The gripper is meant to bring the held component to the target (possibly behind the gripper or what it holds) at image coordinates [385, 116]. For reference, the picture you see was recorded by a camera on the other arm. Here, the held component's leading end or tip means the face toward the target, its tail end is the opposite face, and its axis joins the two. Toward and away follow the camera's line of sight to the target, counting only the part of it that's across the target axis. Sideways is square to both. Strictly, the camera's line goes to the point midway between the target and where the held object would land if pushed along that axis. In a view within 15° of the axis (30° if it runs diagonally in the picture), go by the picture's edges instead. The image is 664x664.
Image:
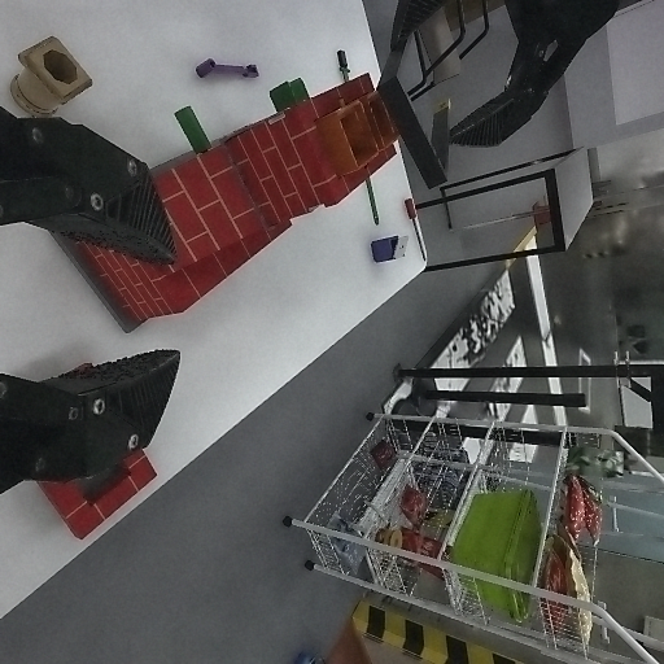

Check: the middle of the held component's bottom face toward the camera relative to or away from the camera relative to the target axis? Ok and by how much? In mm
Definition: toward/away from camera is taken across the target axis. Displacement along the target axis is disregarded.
Hard to tell from this view: probably between 6 mm toward and 5 mm away. A closer look or another angle would help.
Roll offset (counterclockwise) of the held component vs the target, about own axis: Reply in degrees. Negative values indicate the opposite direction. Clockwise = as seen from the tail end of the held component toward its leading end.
13
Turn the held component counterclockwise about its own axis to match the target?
no
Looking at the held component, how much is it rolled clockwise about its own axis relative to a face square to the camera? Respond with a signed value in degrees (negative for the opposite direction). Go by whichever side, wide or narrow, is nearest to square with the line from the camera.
-15
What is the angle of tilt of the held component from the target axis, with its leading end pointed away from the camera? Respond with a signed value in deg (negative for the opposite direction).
-11
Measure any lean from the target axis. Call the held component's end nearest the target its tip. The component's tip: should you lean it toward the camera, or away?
away
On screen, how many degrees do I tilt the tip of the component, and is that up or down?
7°, up
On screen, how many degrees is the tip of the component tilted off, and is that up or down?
7°, down
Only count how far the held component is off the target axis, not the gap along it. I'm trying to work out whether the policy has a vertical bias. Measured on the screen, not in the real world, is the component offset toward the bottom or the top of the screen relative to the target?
Top
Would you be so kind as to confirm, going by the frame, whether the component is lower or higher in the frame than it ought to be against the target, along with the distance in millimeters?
Higher, 3 mm
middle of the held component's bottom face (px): (412, 101)
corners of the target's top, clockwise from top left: (365, 95), (386, 84), (403, 135), (384, 150)
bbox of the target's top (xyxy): [365, 84, 403, 150]
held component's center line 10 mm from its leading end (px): (424, 94)
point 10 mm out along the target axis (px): (396, 112)
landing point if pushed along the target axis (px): (384, 113)
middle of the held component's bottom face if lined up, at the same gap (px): (414, 104)
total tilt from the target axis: 13°
